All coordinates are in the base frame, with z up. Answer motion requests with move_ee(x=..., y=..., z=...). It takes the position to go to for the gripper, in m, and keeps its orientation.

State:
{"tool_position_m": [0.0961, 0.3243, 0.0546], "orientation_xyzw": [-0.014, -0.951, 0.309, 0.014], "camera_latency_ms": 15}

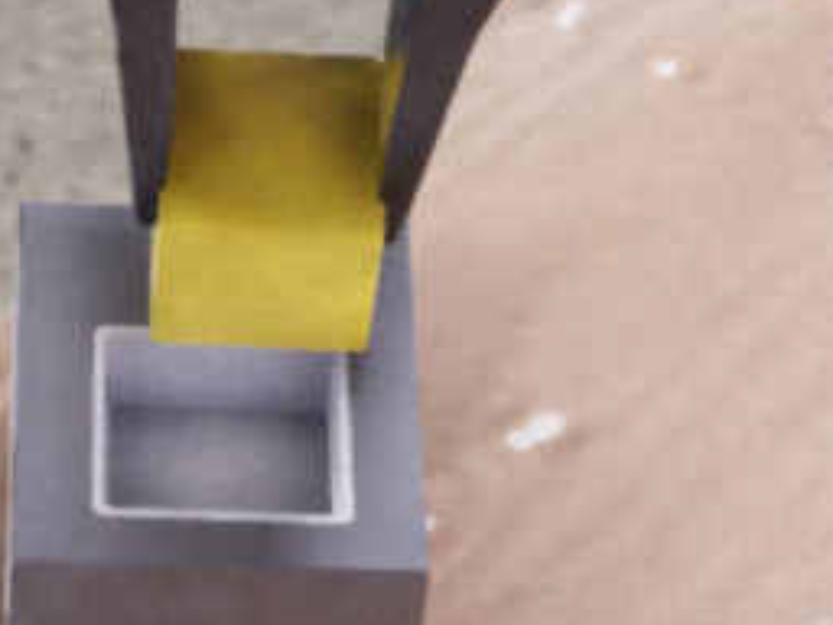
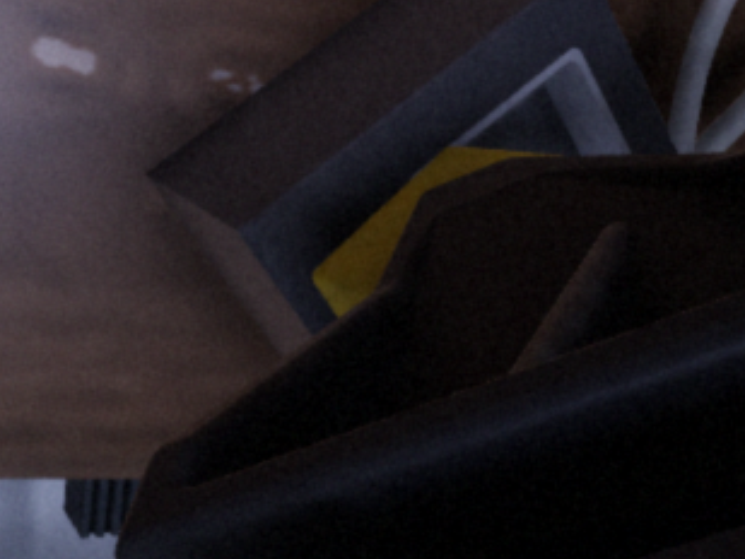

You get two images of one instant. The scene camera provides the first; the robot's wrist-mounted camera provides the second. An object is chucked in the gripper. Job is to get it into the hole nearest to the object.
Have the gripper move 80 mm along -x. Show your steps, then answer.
Now at [0.0961, 0.3243, 0.0546]
Move by [-0.0800, 0.0000, 0.0000]
x: 0.0961 - 0.0800 = 0.0161
y: 0.3243 + 0.0000 = 0.3243
z: 0.0546 + 0.0000 = 0.0546
Answer: move_ee(x=0.0161, y=0.3243, z=0.0546)
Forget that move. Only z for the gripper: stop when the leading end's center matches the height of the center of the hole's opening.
move_ee(x=0.0961, y=0.3243, z=0.0494)
